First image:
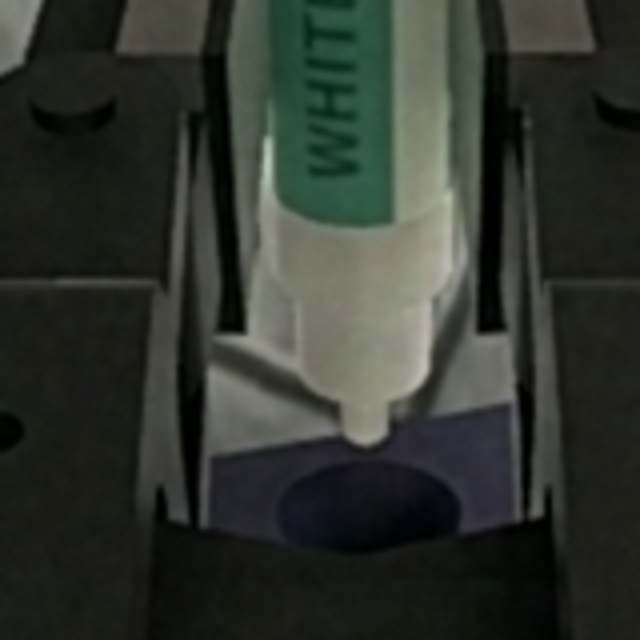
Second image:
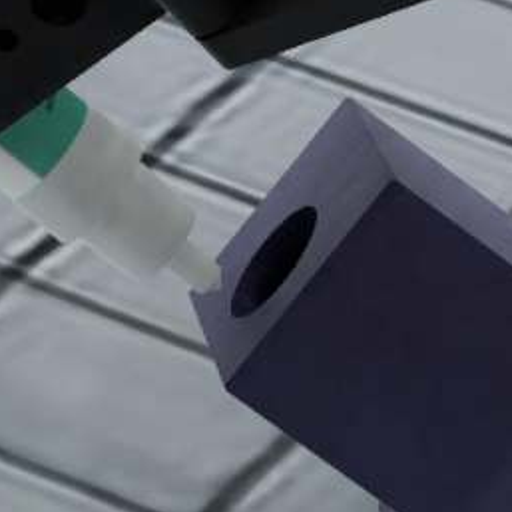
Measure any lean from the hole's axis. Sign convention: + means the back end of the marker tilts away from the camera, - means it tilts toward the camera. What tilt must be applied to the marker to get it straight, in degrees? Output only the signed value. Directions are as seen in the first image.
+3

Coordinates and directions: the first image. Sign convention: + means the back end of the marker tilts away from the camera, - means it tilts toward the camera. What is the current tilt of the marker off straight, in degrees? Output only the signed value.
-3

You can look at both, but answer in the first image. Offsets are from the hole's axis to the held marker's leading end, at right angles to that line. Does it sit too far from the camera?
Yes.

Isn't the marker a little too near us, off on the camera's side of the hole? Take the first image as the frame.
No
